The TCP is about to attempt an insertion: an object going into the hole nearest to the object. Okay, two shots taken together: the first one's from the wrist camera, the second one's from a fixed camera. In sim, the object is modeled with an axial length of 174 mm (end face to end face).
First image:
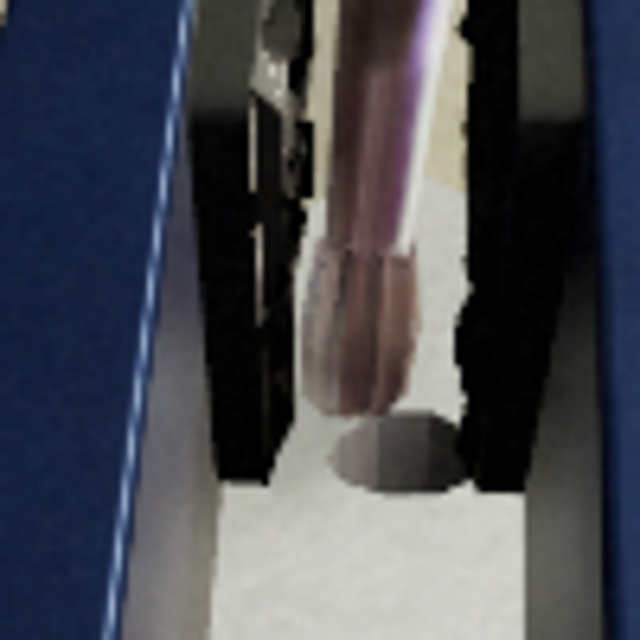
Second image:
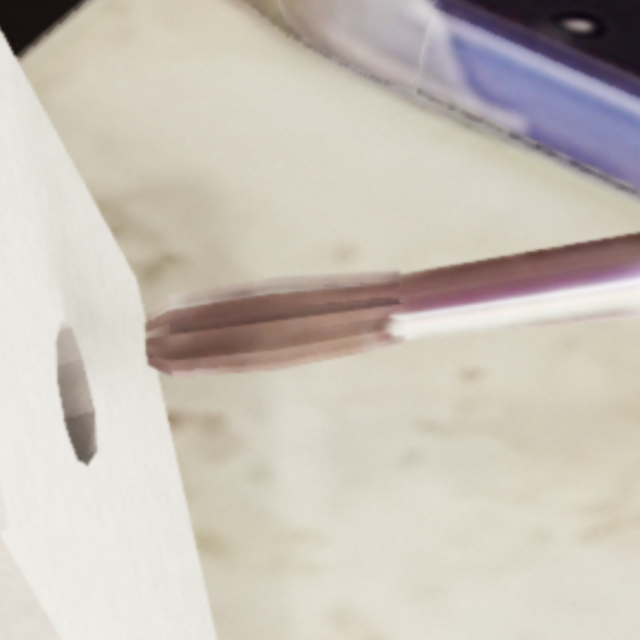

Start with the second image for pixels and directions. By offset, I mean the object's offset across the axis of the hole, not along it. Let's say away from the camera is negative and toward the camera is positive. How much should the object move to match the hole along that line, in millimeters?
+3.4 mm

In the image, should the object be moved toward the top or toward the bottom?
Bottom

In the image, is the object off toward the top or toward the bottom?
Top

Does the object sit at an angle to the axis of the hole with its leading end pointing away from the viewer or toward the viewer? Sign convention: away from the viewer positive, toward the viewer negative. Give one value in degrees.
-6.2

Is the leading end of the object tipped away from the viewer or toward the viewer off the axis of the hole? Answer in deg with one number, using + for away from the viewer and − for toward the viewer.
-6.2

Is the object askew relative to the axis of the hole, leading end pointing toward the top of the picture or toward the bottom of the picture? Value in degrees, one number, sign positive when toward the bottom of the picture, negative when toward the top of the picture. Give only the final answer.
-8.3
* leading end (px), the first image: (353, 410)
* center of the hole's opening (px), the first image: (408, 453)
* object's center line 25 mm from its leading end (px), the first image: (365, 143)
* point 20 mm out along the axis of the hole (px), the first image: (419, 297)
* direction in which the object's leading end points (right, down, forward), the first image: [-0.01, 0.85, 0.53]
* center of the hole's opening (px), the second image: (76, 396)
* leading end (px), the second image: (146, 340)
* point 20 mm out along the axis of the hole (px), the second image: (363, 312)
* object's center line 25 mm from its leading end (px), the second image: (522, 287)
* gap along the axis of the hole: 4.8 mm
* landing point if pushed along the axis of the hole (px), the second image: (78, 360)
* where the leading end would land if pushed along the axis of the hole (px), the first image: (352, 445)
